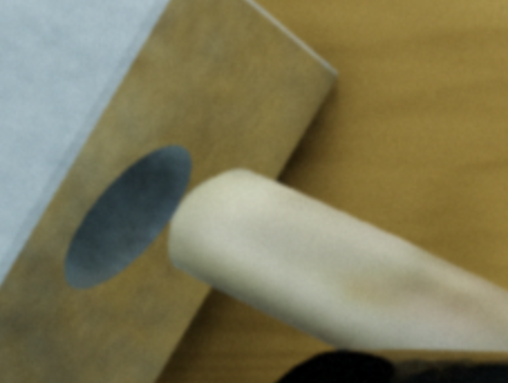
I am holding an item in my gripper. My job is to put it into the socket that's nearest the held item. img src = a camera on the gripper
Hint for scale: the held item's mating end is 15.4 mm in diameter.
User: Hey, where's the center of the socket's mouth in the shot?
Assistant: (134, 216)
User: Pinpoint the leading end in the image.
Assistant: (200, 212)
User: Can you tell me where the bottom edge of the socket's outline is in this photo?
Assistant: (79, 289)
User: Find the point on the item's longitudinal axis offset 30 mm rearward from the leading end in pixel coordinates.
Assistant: (447, 329)
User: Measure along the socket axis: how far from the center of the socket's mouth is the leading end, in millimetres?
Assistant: 5.2 mm
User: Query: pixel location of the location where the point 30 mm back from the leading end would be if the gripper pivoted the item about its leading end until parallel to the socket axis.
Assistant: (447, 328)
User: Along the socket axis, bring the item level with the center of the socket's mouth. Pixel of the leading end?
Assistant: (147, 186)
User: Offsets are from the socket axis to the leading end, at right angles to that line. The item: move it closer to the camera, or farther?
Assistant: Farther
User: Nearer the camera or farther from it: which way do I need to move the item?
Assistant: Farther from it.
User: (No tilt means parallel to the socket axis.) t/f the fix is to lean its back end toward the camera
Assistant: false
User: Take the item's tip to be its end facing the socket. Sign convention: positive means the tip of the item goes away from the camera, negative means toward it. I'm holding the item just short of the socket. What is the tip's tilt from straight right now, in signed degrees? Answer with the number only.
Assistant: 12
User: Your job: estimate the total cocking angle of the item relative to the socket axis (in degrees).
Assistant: 12°
